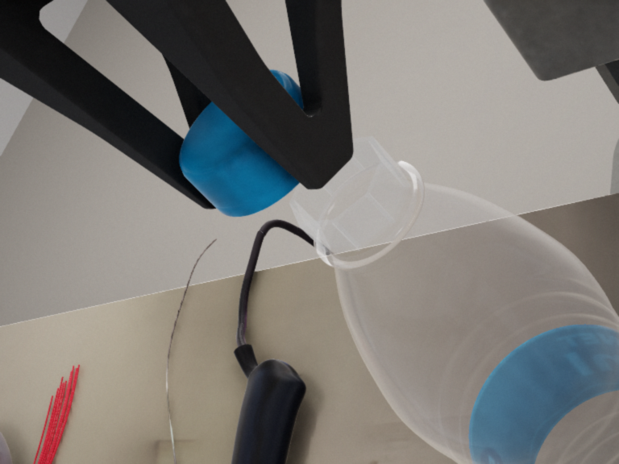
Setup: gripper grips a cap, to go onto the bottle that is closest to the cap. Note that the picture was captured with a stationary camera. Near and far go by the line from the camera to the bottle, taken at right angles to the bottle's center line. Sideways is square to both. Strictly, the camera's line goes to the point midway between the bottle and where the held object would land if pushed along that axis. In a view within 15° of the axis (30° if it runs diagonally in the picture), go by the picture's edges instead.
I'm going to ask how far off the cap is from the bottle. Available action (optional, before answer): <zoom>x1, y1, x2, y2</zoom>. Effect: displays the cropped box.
<zoom>150, 70, 410, 330</zoom>
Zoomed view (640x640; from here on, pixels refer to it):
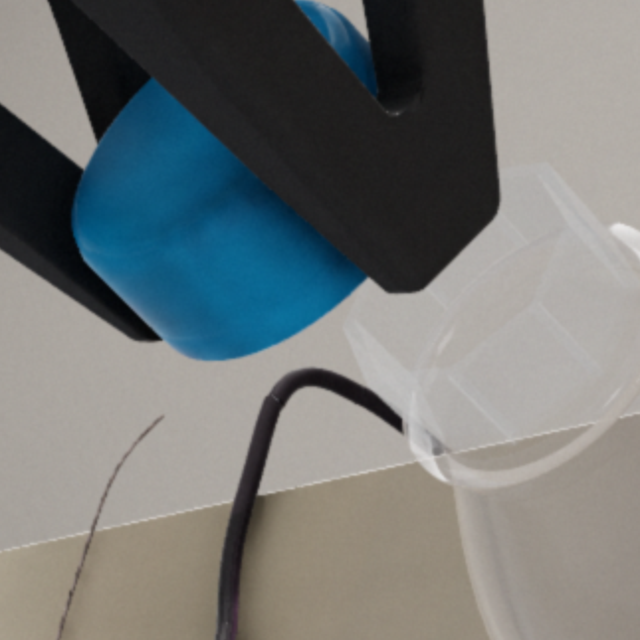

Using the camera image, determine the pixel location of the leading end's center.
(296, 224)

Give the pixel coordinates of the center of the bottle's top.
(457, 273)

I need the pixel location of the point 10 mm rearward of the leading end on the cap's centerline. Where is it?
(229, 154)

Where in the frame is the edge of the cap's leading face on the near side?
(358, 291)

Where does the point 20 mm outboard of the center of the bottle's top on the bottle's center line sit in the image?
(327, 138)

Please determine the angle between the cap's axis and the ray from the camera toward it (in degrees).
61

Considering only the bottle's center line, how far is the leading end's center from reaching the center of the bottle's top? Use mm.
12.1 mm

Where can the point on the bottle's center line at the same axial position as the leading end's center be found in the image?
(380, 193)

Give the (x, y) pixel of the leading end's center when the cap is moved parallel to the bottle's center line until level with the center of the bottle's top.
(373, 301)

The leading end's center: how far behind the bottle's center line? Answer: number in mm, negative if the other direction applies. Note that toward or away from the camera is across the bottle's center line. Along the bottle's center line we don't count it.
6.7

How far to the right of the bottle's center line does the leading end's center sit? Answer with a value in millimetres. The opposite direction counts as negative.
-7.5

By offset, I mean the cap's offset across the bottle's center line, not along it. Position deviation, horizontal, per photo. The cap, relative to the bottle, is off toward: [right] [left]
Left

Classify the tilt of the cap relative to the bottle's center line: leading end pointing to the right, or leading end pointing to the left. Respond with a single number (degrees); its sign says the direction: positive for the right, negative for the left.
-1
